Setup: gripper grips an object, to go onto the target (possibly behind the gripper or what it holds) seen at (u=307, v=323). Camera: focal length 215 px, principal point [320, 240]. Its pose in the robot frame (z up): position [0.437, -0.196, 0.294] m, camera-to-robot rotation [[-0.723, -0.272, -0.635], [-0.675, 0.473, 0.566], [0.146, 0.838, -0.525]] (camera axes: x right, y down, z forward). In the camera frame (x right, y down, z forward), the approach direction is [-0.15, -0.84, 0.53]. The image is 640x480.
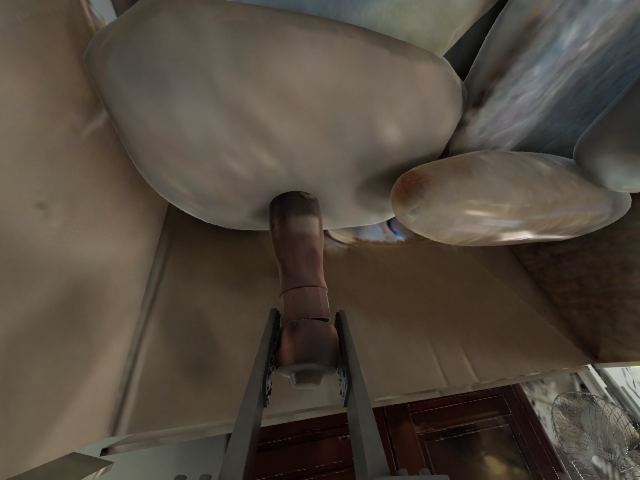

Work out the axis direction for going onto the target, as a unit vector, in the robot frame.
[0.00, 0.00, -1.00]
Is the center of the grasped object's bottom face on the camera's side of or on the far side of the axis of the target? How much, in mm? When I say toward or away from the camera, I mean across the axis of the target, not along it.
Can't tell exactly from this view: somewhere between 8.0 mm to the camera's side and 6.0 mm to the far side. I'd look again from closer, or from another side.
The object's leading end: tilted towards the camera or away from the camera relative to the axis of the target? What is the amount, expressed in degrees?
13° away
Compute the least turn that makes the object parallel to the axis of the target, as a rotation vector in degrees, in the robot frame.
[-5, -15, 0]
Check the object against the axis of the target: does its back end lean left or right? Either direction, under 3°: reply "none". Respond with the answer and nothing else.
left
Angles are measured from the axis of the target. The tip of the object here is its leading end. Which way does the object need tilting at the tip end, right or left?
Left
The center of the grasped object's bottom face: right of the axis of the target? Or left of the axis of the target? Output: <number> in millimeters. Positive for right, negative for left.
-0.2
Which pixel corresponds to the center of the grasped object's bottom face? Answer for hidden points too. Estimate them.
[307, 332]
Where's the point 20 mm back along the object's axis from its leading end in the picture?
[306, 365]
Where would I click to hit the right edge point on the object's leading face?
[336, 331]
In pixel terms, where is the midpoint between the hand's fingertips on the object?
[307, 322]
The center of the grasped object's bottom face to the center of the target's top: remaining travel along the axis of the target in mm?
5.9 mm
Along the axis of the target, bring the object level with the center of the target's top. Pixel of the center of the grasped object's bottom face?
[306, 323]
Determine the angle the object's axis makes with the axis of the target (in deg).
16
